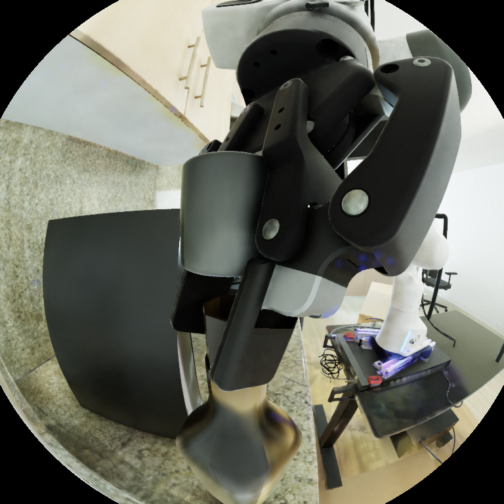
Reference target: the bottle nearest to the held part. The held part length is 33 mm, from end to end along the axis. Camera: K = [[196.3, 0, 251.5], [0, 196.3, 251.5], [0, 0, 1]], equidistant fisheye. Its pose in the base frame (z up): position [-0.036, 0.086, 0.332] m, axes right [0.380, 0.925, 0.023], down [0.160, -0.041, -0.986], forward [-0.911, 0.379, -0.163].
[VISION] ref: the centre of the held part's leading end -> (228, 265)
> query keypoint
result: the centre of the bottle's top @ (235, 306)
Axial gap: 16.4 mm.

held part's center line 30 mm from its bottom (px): (230, 174)
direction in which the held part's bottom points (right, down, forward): [-0.02, 0.99, 0.15]
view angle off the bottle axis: 65°
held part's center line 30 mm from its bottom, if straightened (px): (229, 173)
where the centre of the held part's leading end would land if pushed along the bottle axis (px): (228, 310)

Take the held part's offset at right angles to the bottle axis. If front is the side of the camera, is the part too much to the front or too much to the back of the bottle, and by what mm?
Too much to the front, 3.6 mm.

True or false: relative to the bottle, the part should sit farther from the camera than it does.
True

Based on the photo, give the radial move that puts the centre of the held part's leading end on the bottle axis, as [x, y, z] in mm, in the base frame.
[-2.7, 3.4, 0.0]

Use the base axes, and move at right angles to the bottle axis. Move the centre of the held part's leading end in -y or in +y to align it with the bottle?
+y

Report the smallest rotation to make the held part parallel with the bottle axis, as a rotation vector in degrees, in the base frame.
[0, 1, 0]

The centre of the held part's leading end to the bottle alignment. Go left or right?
right

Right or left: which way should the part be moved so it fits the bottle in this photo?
right

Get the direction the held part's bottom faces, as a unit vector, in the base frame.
[0.01, 0.00, -1.00]
